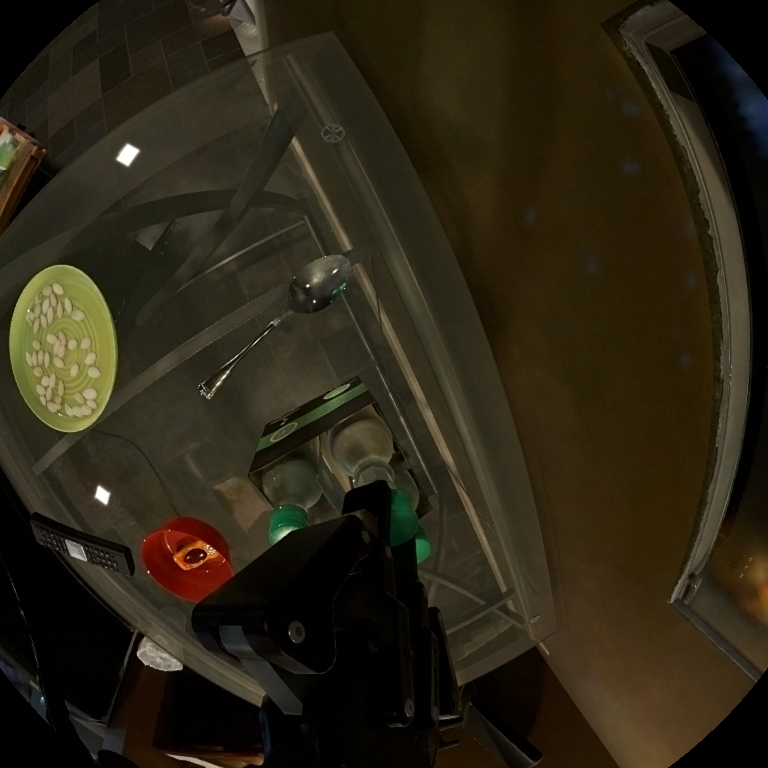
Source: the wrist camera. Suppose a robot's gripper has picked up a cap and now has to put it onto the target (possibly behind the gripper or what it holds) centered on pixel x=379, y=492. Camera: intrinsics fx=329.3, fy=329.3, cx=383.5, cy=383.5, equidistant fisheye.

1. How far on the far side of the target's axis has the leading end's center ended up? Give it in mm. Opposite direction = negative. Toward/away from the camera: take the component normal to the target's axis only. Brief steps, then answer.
Leading end at [385, 508], target at [379, 492]
Gap along the axis ≈ 22.6 mm
Pushed straight on, it lands at [376, 485]
Its miss has a component of 7.0 px nearer to the camera
Scale that way ≈ 1.45 px/mm
Offset = 7.0 / 1.45 = 4.8 mm
So: -4.8
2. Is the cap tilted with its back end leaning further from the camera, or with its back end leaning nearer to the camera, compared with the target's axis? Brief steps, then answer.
If it were straight, the cap would be seen about 37° from end-on
It's seen about 41° from end-on
Its back end leans 41 - 37 = 4° further from the camera, so its leading end points nearer to the camera
So: further
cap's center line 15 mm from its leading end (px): [392, 527]
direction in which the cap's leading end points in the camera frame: [-0.22, -0.30, 0.93]
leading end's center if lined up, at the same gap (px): [388, 514]
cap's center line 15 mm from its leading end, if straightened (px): [392, 525]
